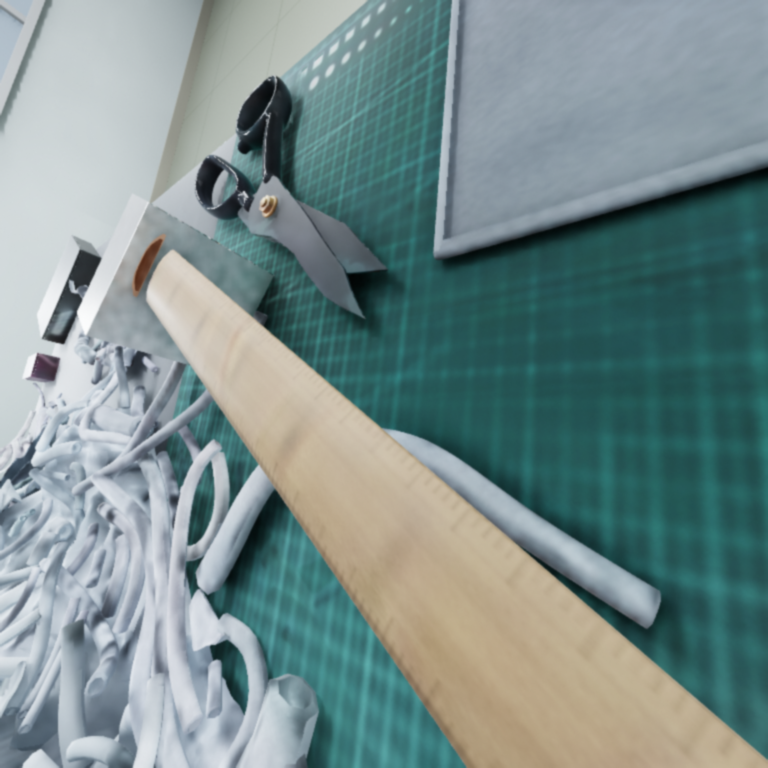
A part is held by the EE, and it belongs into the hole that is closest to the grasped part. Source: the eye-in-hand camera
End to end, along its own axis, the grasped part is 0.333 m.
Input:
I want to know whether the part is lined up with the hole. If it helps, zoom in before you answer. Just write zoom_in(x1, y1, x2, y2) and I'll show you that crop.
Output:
zoom_in(120, 220, 260, 360)
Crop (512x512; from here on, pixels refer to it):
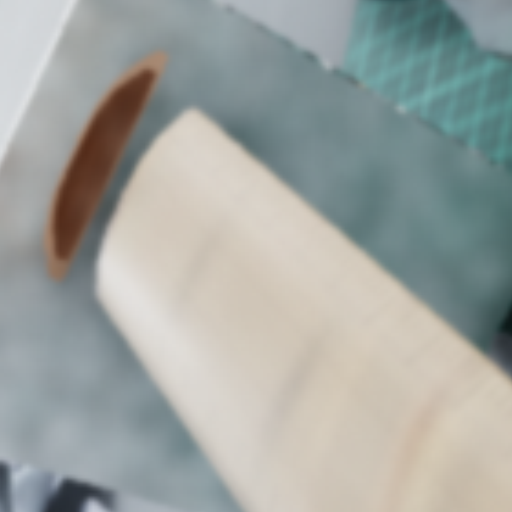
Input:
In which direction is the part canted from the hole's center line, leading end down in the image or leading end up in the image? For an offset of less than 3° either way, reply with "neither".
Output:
neither
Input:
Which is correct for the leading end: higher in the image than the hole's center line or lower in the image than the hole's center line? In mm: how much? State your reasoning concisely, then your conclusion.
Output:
Leading end at (137, 200), hole at (93, 160)
Gap along the axis ≈ 13.9 mm
Pushed straight in, it lands at (110, 174)
Its miss has a component of 16.5 px down in the image
Scale that way ≈ 8.33 px/mm
Offset = 16.5 / 8.33 = 2.0 mm
Answer: Lower, 2.0 mm
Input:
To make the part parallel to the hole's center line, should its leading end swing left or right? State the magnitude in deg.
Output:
Left, 1°
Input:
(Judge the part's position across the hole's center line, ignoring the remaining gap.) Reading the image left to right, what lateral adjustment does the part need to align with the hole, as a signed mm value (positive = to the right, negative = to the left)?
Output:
-1.2 mm
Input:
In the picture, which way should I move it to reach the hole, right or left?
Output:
left
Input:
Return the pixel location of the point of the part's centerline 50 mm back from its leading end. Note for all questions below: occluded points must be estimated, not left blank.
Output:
(256, 337)
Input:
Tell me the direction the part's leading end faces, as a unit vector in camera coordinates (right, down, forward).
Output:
[-0.63, -0.46, 0.63]
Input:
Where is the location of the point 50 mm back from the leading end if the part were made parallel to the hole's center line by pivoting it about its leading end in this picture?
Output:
(266, 326)
